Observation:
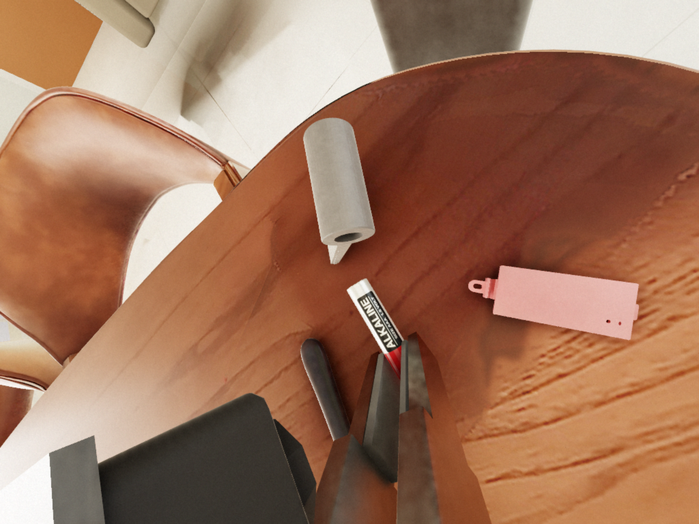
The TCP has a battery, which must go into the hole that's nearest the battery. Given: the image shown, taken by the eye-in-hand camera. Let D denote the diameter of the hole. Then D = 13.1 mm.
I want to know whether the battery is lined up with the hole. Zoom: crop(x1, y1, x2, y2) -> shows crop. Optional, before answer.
crop(260, 180, 470, 390)
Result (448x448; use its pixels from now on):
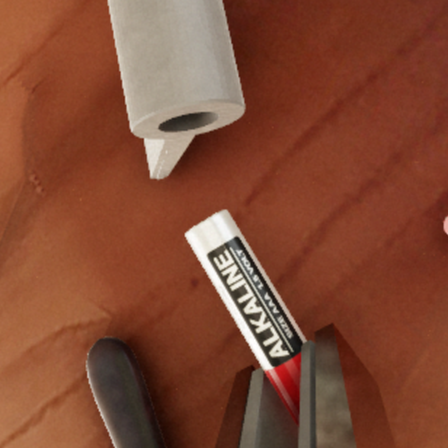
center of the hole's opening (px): [188, 122]
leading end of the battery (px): [204, 220]
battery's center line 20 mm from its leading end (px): [255, 306]
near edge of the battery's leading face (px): [204, 219]
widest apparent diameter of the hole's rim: 63 px
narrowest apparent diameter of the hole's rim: 16 px
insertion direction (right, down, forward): [-0.19, -0.97, 0.16]
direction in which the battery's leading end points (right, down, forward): [-0.51, -0.85, 0.15]
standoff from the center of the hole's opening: 20.5 mm
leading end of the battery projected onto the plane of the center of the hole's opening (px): [186, 126]
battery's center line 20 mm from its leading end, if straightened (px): [224, 318]

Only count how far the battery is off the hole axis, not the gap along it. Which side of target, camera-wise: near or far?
Far.

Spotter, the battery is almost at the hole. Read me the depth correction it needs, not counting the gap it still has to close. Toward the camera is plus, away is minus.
+2.9 mm
